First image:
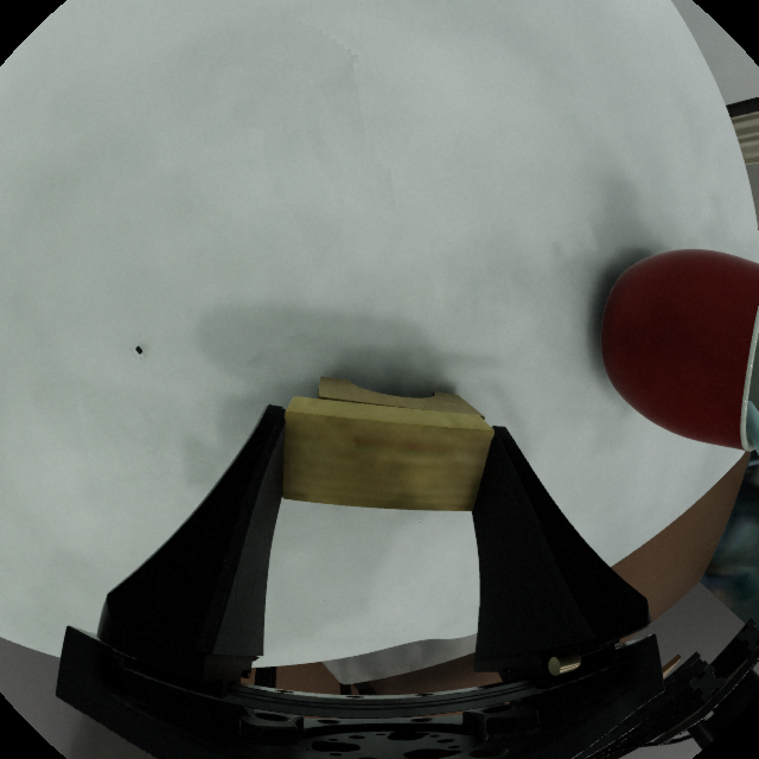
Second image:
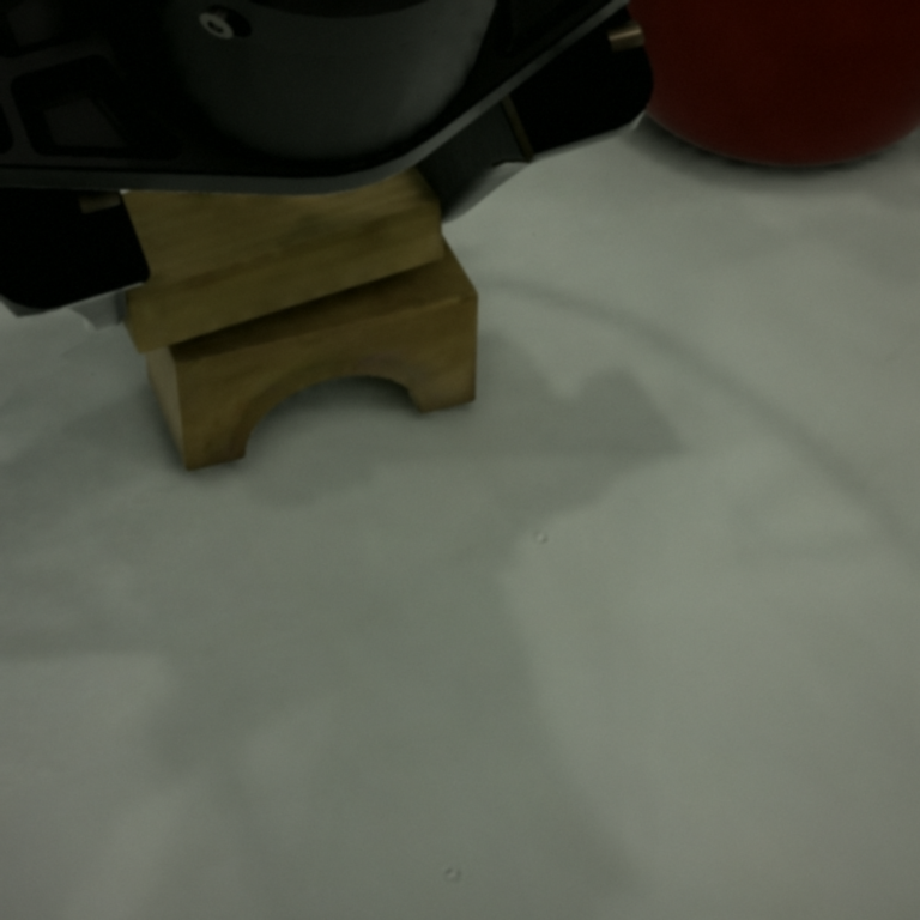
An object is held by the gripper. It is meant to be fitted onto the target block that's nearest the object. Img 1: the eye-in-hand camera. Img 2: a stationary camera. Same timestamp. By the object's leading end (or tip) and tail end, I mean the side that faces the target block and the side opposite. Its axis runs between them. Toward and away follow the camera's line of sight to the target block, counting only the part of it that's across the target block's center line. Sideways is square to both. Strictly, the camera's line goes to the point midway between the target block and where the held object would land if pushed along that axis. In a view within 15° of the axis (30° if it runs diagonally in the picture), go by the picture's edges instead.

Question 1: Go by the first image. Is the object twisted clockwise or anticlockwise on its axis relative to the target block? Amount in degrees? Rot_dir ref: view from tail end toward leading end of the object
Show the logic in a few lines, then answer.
Across its leading end, its midline runs from [291, 437] to [470, 453]
Matched to the target block, that would run from [291, 434] to [469, 456]
So it's rolled about 3° anticlockwise
=> Anticlockwise, 3°
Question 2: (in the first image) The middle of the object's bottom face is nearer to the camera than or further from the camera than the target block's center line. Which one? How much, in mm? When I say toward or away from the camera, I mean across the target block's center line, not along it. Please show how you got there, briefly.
The first image: leading end at [383, 447], target block at [399, 447]
The second image: leading end at [268, 261], target block at [306, 281]
Let g be the gap along the axis, d the offset away from the first image's camera, and s the offset to the right in the first image
s ≈ -4.9 mm
In the first image it looks -2.0 mm out along the axis: 0.47 g + 0.88 d + 0.04 s = -2.0
In the second image it looks 3.9 mm out along the axis: 0.77 g - 0.43 d + 0.46 s = 3.9
Solving: g = 5.3 mm, d = -4.9 mm
=> Nearer, 4.9 mm
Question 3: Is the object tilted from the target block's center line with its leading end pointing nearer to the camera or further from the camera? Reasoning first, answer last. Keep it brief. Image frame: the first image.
Leading end at [383, 447]
10 mm back along its center line: [386, 461]
If it were straight, that would be at [388, 461]
The difference has a component of 1.0 px nearer to the camera
At about 2.89 px/mm, that's 1.0 / 2.89 = 0.3 mm
Its tail end leans asin(0.3 / 10) = 2° that way, so its leading end points further from the camera
=> Further
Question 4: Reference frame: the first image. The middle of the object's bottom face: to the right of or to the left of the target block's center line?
Left
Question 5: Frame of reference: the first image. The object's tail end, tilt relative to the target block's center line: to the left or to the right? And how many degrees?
Left, 3°
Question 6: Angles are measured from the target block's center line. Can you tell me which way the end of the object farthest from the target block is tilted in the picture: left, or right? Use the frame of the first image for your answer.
Left
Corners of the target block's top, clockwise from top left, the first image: [317, 395], [486, 416], [466, 486], [307, 475]
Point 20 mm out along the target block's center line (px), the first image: [412, 476]
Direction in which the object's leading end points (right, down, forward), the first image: [-0.08, -0.24, 0.97]
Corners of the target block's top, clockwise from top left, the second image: [133, 268], [427, 204], [481, 293], [174, 365]
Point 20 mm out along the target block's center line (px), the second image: [302, 196]
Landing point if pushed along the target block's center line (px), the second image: [269, 283]
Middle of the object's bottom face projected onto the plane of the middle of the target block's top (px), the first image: [381, 440]
